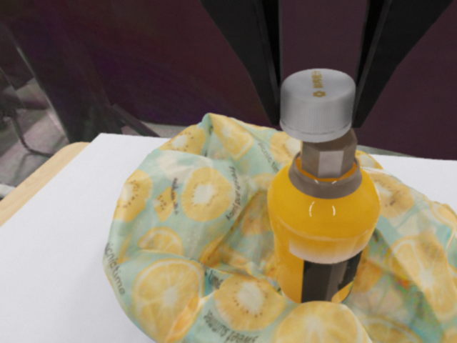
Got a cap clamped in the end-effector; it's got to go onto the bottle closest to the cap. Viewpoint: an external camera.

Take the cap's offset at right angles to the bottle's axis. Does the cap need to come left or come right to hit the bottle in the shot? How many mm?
Right, 6.6 mm
